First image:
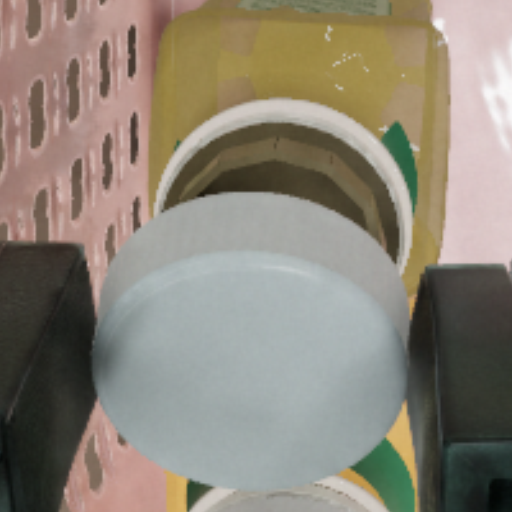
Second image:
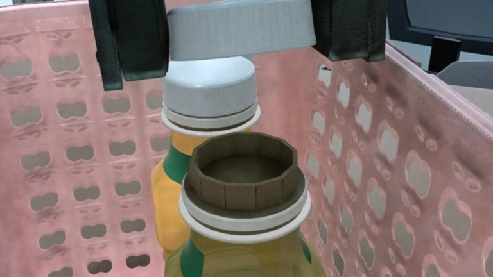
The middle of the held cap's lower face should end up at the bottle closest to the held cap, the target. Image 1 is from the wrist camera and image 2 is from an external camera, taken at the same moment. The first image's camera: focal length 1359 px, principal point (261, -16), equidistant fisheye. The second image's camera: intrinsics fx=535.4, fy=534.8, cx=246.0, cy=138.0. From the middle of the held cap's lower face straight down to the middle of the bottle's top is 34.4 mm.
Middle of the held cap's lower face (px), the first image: (254, 318)
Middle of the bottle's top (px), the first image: (273, 257)
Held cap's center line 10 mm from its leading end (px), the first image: (249, 370)
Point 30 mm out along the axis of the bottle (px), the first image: (254, 330)
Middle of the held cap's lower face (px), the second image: (243, 52)
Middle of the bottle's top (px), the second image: (244, 156)
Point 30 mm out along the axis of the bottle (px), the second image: (242, 63)
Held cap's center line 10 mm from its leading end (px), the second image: (239, 14)
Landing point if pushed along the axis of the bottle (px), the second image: (244, 161)
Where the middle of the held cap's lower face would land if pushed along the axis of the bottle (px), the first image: (276, 236)
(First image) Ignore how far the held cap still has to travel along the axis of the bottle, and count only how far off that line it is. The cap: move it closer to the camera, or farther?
Farther
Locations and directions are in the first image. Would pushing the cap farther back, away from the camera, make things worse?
No
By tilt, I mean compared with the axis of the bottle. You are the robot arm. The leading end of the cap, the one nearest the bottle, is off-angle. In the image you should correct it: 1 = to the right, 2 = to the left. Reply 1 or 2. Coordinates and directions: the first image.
1
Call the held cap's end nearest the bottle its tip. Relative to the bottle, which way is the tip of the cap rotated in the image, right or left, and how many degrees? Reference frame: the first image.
Left, 7 degrees
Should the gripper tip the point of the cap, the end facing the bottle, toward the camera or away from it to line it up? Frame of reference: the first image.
Away from it
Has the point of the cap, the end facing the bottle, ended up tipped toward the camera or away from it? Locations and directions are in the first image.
Toward the camera
